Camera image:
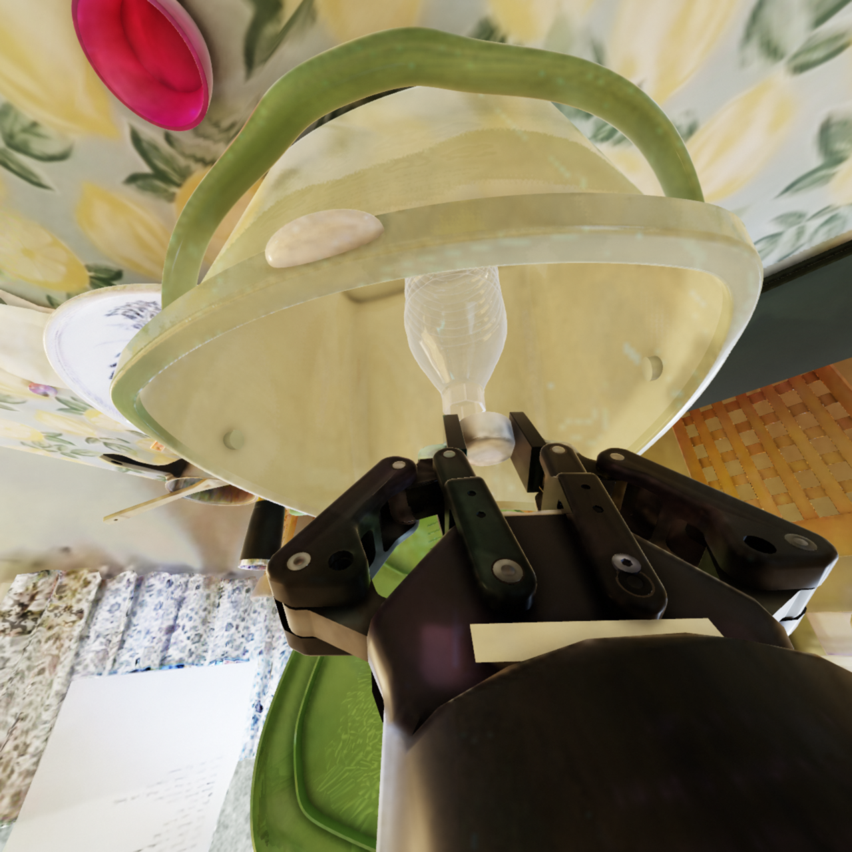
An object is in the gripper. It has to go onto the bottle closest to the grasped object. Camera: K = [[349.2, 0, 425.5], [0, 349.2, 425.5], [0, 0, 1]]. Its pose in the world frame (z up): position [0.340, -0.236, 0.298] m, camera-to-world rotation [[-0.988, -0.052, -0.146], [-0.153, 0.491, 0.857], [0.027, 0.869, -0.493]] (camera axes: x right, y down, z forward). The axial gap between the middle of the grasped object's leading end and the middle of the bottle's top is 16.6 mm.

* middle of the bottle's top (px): (464,411)
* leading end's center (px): (482,428)
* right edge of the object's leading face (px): (512,424)
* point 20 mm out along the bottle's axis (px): (467,444)
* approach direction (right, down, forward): [-0.03, -0.87, 0.49]
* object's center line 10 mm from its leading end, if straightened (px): (484,446)
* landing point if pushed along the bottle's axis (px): (479,399)
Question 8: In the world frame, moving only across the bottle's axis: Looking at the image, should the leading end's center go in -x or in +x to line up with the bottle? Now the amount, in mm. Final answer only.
5 mm +x
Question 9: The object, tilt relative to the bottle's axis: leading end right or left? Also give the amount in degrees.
1.1 degrees left
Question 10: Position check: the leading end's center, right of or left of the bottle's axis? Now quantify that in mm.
8 mm right
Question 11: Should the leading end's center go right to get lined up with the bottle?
no
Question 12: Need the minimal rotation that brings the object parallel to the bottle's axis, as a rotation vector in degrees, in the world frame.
[-6, -1, 0]
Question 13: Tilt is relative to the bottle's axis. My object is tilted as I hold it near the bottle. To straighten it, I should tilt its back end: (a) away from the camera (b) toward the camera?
a
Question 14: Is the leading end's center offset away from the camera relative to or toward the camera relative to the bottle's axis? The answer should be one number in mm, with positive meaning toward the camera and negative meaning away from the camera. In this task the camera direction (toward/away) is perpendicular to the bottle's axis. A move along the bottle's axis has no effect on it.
9
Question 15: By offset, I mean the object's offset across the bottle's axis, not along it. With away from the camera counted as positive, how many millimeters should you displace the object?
9 mm
